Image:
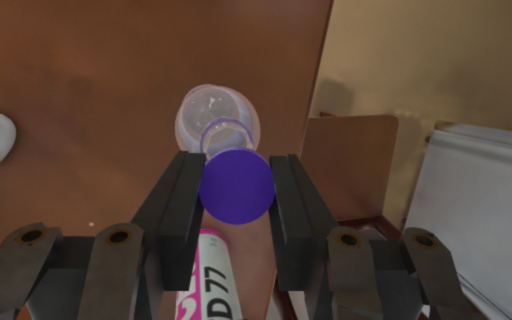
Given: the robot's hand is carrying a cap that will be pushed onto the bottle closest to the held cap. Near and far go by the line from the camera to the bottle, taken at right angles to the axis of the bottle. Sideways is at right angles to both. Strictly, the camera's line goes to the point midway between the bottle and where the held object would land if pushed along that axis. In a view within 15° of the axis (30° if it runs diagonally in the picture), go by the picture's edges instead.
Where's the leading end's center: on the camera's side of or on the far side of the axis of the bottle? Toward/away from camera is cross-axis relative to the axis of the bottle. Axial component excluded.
Far side
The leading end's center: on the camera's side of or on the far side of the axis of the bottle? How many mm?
Far side, 6.9 mm
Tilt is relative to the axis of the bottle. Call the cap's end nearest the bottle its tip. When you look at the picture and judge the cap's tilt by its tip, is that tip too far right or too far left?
The tip is too far right.
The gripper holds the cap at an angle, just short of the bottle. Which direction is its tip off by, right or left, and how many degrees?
Right, 4 degrees
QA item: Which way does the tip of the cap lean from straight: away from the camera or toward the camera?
The tip leans 11° away from the camera.
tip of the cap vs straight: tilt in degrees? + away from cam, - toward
+11°
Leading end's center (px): (237, 183)
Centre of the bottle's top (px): (228, 149)
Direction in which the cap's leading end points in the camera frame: [-0.06, -0.11, 0.99]
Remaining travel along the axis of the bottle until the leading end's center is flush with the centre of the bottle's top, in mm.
Hard to tell when looking along the axis: about 26 to 44 mm. A look from the side would help.
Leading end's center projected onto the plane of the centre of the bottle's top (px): (228, 162)
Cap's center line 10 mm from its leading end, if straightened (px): (240, 190)
